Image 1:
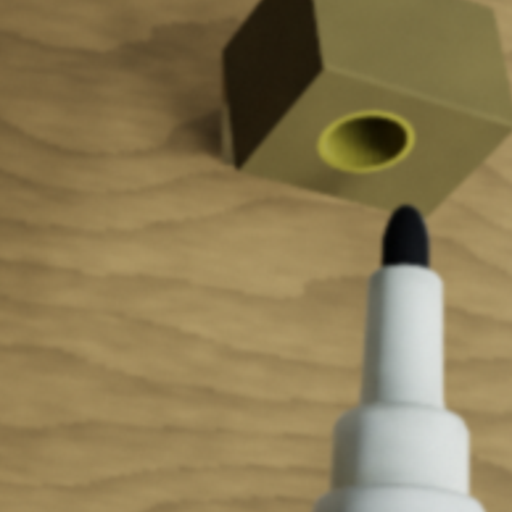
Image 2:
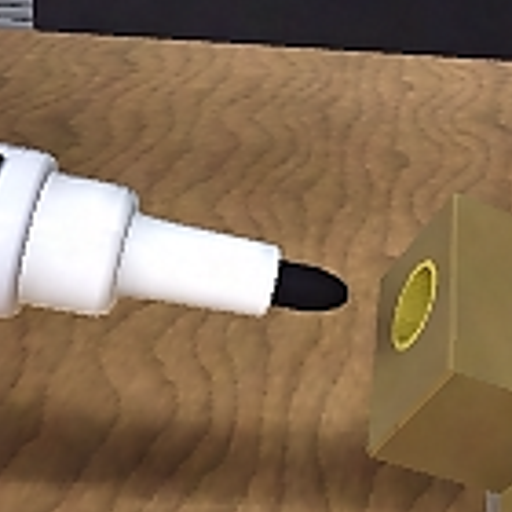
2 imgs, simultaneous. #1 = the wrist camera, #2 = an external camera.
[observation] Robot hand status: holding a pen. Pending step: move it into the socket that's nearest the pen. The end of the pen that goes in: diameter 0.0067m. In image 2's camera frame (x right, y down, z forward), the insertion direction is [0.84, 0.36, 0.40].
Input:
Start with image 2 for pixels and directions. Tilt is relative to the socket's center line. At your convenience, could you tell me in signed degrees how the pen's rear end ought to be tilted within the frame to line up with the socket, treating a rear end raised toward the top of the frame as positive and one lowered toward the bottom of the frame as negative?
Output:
+8°
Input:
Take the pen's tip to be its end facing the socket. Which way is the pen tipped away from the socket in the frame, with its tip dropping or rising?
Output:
rising
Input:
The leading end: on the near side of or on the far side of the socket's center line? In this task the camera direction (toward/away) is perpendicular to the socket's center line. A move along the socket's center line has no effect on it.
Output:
near side
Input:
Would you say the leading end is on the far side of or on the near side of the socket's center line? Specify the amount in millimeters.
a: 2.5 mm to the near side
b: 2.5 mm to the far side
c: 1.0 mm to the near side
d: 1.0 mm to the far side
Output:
a
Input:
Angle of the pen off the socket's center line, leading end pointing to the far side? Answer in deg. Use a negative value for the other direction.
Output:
-12
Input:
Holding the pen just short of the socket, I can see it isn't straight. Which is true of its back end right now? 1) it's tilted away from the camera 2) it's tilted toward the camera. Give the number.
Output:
1
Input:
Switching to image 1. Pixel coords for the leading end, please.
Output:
x=407, y=206
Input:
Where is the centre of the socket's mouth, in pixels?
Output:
x=366, y=142
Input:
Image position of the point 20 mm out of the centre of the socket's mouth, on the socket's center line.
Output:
x=395, y=327
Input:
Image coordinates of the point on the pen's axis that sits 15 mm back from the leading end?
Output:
x=402, y=364
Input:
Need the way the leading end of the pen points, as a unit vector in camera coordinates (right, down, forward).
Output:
[0.02, -0.94, 0.34]
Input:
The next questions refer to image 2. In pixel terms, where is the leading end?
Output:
x=348, y=296
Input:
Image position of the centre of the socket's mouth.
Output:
x=414, y=304
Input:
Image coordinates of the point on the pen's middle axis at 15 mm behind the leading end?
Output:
x=182, y=264
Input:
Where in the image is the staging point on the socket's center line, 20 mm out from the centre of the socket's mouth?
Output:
x=215, y=237
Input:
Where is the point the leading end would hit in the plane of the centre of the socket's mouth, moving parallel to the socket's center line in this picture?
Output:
x=418, y=319
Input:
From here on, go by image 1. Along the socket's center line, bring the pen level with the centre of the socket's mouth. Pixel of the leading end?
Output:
x=396, y=142
